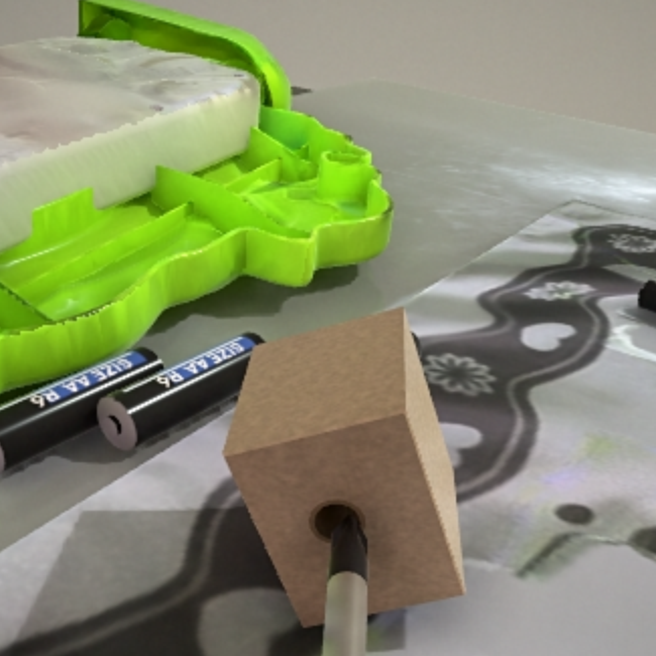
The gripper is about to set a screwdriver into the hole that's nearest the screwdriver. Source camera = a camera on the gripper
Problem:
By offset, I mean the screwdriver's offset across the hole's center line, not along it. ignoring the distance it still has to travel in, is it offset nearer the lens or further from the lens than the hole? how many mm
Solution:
nearer the lens, 2 mm
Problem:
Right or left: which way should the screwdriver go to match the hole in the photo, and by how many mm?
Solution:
Left, 2 mm
